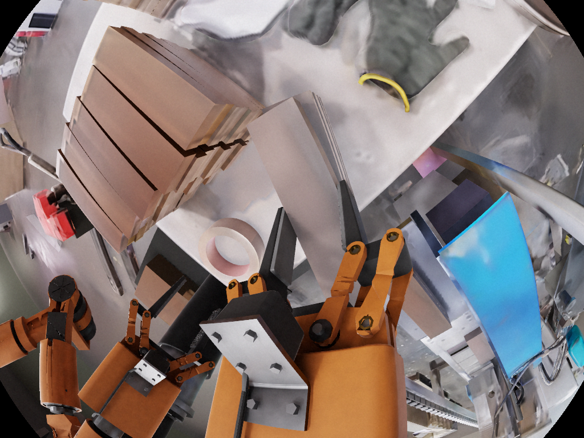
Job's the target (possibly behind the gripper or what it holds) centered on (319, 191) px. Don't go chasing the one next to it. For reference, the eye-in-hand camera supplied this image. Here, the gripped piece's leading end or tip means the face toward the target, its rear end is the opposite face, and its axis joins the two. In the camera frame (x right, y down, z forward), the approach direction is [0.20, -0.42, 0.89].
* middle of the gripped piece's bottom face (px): x=320, y=208
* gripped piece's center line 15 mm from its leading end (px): x=316, y=212
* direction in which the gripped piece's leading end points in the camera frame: [0.35, -0.25, 0.90]
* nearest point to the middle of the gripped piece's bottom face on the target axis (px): x=317, y=200
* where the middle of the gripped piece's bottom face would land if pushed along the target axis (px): x=322, y=198

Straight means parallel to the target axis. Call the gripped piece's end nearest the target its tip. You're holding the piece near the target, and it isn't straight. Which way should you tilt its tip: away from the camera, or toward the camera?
toward

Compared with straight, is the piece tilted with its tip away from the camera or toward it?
It's tilted with its tip away from the camera.

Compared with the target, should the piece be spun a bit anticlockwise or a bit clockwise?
clockwise

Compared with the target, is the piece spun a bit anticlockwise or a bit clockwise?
anticlockwise

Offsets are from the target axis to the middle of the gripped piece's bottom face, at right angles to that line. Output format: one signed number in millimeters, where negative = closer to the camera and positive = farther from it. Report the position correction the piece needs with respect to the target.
-6.1

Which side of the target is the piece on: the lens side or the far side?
the far side

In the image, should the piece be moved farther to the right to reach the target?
No

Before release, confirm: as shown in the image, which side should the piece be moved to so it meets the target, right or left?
Left

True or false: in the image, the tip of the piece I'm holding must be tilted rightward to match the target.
False

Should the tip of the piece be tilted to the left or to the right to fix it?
The tip should be tilted to the left.
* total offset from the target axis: 0.0076 m
